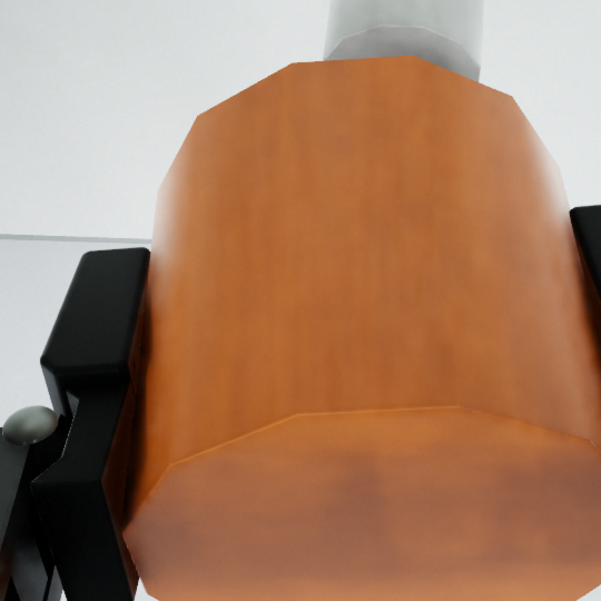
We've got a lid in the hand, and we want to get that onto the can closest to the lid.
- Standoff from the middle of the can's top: 18.1 mm
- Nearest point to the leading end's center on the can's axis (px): (389, 213)
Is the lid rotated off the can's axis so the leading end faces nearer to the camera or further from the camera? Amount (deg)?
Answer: Further, 14°
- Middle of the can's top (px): (400, 79)
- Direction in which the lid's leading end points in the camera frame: [-0.03, -0.75, 0.67]
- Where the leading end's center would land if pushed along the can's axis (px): (372, 81)
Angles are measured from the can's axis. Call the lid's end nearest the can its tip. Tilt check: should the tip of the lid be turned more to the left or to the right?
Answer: right
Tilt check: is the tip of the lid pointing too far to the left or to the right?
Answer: left
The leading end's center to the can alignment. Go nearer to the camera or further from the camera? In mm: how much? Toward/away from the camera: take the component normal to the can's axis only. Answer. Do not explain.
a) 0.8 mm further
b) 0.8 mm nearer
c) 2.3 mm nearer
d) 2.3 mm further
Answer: b
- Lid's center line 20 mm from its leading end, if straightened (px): (341, 386)
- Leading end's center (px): (358, 214)
